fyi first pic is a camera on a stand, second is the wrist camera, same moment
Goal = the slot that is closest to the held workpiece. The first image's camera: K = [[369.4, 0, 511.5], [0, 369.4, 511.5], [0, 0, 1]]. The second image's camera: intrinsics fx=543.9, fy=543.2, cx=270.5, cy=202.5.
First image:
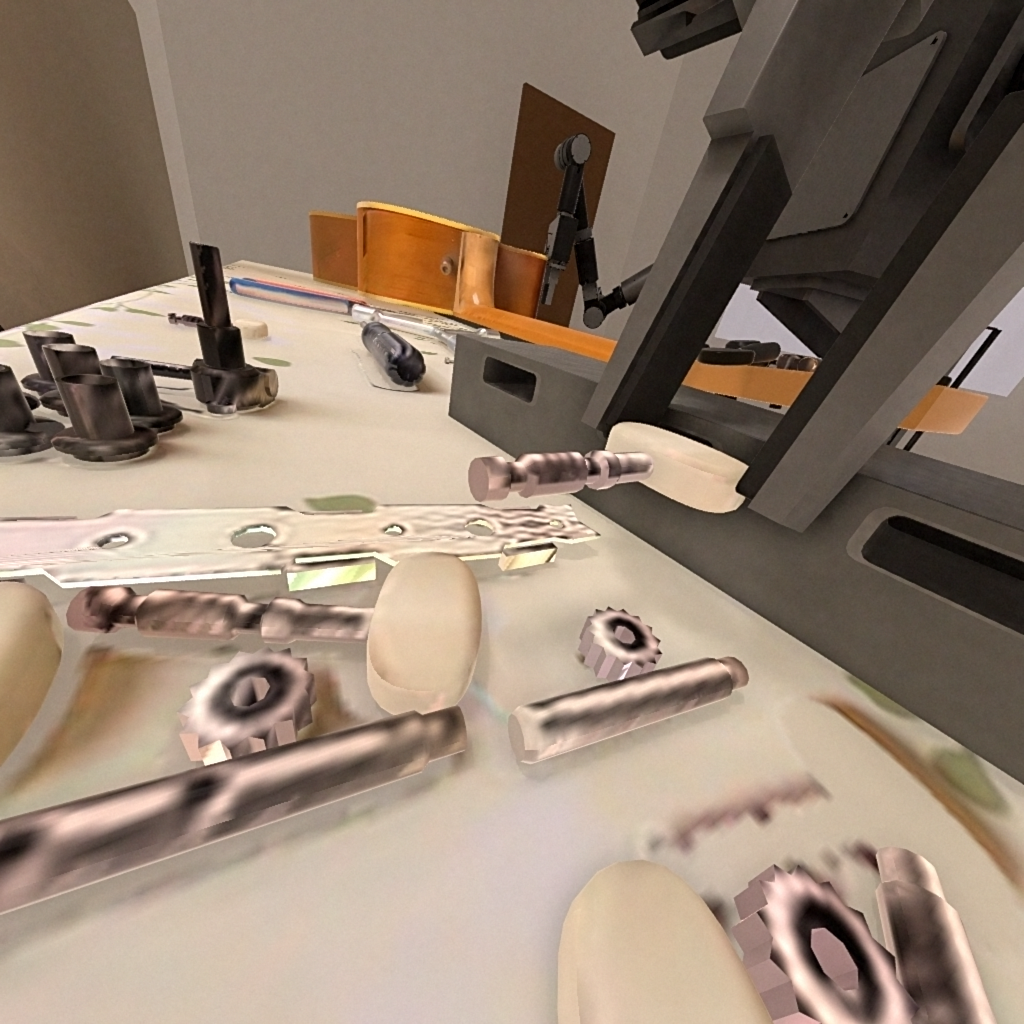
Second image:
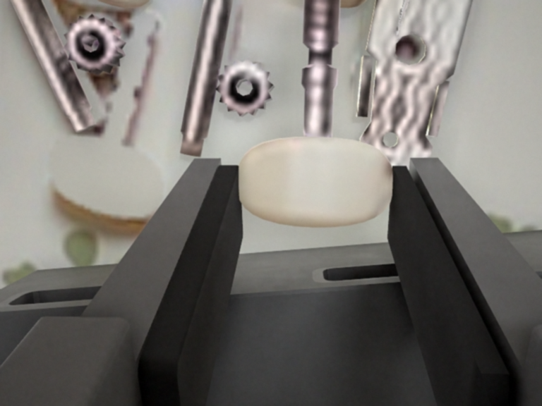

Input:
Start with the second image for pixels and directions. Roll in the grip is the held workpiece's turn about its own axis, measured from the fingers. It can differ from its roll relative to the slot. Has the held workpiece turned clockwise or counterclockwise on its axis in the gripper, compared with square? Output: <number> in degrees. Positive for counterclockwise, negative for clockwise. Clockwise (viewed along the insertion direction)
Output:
2

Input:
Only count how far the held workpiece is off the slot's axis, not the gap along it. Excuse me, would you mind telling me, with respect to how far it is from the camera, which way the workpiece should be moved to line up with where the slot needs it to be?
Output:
Farther from the camera

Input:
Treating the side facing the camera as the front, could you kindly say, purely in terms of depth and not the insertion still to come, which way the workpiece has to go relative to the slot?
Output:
Toward the back

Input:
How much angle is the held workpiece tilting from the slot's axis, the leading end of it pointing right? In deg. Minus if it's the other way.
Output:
-6

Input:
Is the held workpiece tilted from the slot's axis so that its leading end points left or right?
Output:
left

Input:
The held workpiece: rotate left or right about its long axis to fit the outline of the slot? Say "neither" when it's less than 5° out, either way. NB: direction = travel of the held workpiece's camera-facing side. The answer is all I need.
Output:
neither

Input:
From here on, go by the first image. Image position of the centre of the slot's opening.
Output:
[651, 439]

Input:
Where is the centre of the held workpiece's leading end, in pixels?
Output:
[695, 460]

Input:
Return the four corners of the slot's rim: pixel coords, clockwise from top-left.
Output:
[611, 403], [716, 443], [698, 482], [600, 436]

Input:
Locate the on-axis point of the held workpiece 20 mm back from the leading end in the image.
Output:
[614, 467]

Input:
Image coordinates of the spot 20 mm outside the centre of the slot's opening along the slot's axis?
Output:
[589, 446]

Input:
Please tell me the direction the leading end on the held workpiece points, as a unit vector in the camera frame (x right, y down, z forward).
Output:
[0.84, -0.13, 0.53]

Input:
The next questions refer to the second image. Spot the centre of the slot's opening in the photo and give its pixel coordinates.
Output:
[402, 269]

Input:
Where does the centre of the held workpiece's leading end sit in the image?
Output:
[313, 225]

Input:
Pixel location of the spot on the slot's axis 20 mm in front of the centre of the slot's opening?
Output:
[394, 142]

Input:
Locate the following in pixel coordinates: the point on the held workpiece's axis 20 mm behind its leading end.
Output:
[316, 93]

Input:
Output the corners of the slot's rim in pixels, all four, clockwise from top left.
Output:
[322, 269], [475, 257], [492, 269], [324, 281]

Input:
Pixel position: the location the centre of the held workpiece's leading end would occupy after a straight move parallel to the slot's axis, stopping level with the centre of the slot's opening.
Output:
[317, 278]

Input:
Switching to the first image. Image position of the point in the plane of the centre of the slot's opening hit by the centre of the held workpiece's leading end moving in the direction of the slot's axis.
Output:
[716, 456]
